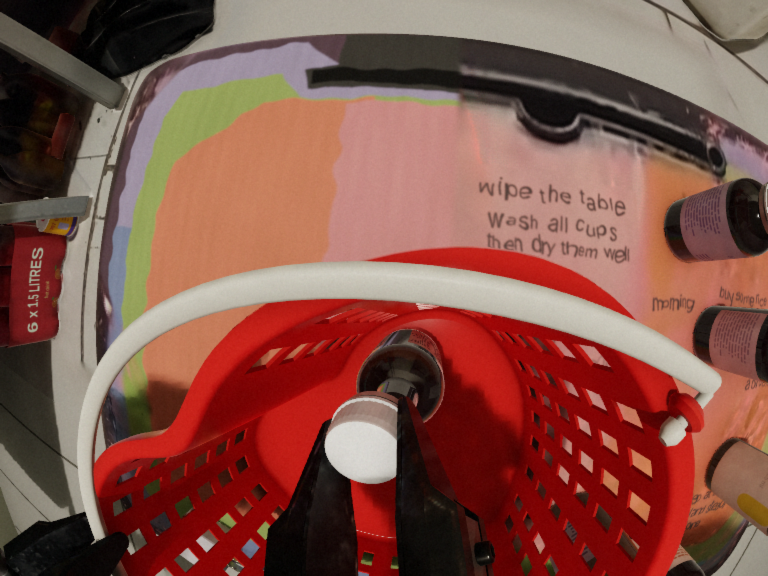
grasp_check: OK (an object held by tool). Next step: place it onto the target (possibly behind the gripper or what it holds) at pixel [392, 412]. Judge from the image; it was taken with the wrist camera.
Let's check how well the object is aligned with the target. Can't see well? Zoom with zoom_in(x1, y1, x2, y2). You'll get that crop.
zoom_in(320, 360, 440, 480)
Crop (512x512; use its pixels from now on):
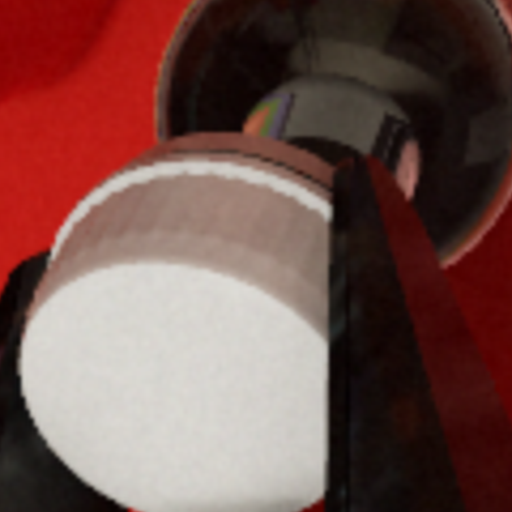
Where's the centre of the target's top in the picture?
(309, 225)
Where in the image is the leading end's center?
(242, 267)
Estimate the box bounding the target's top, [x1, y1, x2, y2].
[213, 135, 405, 311]
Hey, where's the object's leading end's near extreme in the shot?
(283, 137)
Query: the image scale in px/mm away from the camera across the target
12.1
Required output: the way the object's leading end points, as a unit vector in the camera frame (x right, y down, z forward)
[0.20, -0.19, 0.96]
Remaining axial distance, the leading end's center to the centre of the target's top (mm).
13.8 mm
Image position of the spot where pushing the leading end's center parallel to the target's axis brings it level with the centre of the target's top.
(269, 197)
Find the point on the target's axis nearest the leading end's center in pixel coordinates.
(287, 299)
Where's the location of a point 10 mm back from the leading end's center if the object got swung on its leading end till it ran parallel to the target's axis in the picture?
(218, 329)
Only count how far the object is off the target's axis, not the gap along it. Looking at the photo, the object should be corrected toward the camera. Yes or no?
No
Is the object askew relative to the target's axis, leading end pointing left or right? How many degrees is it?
Right, 1°
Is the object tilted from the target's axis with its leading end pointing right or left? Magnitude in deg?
Right, 1°
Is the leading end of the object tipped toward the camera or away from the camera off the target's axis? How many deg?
Toward, 12°
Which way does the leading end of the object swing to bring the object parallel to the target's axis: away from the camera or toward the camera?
Away
